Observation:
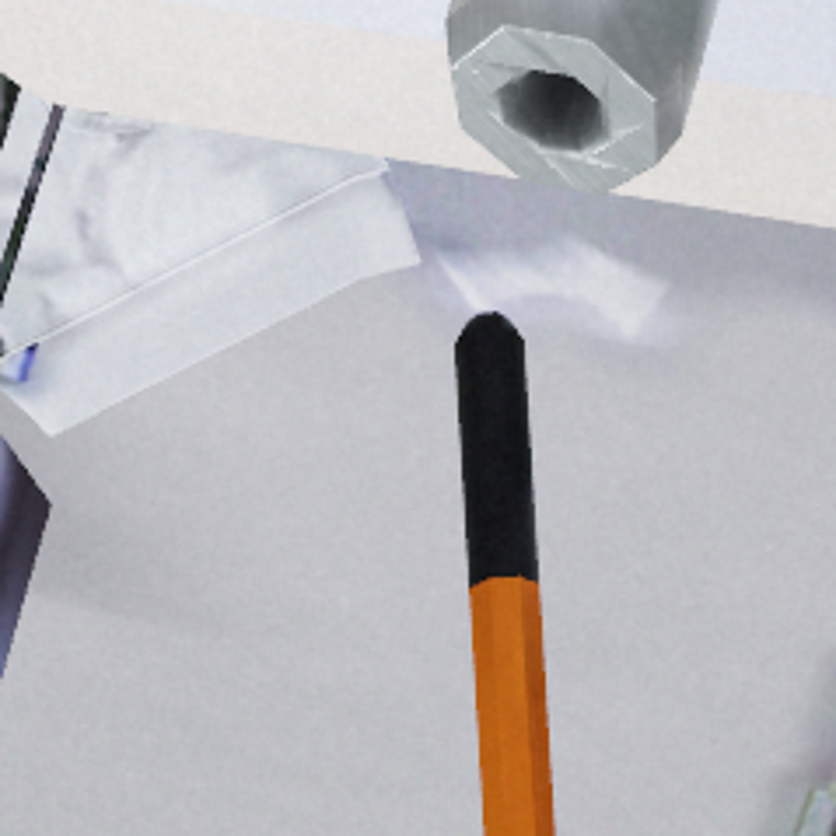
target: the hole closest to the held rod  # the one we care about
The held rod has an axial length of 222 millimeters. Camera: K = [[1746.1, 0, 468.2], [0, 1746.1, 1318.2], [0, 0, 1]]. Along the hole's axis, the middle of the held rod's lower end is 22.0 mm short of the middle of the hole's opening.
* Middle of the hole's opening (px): (554,116)
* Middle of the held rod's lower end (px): (487,322)
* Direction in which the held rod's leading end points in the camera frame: [-0.06, -1.00, 0.04]
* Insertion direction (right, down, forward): [0.27, -0.96, 0.03]
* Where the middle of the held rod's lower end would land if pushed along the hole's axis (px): (546,114)
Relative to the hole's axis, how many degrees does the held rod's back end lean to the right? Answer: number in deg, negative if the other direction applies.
18.6
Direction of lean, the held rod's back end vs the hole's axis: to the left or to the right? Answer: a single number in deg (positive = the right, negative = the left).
18.6
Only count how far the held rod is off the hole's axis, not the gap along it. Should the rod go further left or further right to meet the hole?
right
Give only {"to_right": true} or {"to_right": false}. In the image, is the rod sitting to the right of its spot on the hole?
{"to_right": false}
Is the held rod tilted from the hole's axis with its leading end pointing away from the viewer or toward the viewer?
Away
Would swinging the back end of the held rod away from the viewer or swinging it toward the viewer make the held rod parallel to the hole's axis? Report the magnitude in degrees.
Away, 3.9°
